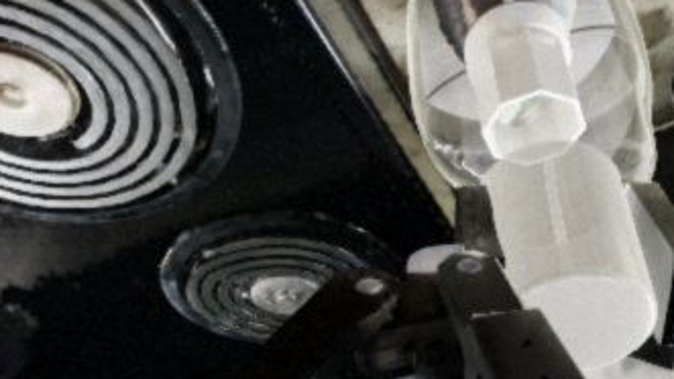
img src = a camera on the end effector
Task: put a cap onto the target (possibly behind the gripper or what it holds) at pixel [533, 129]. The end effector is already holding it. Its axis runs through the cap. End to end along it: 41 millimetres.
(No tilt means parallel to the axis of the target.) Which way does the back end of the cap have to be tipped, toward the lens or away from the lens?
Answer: Away from the lens
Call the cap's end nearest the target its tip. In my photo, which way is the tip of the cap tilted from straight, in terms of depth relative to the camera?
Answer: Away from the camera
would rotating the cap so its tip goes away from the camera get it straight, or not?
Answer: no
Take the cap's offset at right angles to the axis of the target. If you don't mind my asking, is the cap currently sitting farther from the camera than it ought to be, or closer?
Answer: closer
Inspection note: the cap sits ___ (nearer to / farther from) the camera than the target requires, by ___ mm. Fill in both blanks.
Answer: Nearer to, 9.5 mm
